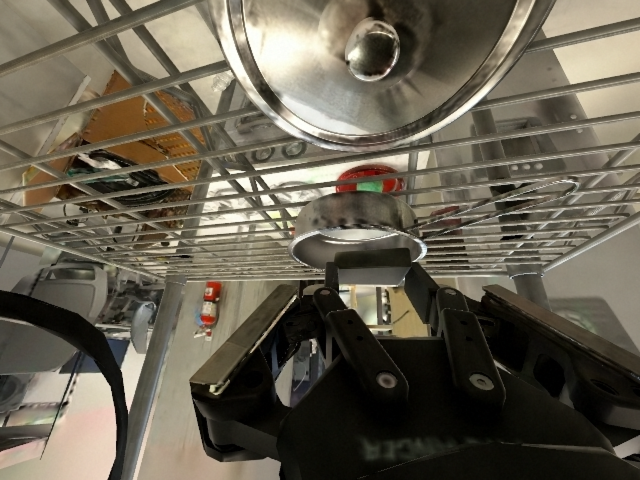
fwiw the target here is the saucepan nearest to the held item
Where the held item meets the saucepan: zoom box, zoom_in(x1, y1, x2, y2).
zoom_in(200, 110, 490, 400)
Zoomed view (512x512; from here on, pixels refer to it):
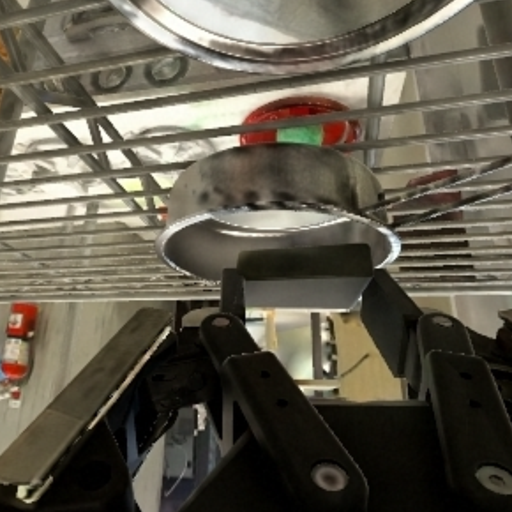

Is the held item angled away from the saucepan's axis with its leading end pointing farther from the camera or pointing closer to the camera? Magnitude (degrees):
Farther, 6°

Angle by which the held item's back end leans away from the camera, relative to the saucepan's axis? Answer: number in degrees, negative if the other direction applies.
-6

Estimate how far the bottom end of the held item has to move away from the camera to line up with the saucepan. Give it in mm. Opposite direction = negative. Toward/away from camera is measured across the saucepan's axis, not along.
6.5

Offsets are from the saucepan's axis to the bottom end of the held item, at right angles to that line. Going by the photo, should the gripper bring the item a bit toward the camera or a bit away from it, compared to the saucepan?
A bit away from the camera, 6.5 mm.

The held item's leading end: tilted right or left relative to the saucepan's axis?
Left

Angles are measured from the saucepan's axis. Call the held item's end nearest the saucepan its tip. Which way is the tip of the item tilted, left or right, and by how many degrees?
Left, 3 degrees
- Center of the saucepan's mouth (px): [273, 257]
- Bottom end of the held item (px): [301, 261]
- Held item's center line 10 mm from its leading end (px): [304, 285]
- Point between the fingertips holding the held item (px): [298, 288]
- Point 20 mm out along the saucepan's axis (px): [273, 305]
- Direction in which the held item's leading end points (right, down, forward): [0.01, -0.87, 0.48]
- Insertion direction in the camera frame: [0.05, -0.92, 0.39]
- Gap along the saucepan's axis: 4.1 mm
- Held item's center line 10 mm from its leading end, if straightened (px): [302, 286]
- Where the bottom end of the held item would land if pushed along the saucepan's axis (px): [301, 252]
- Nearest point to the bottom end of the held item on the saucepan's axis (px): [273, 267]
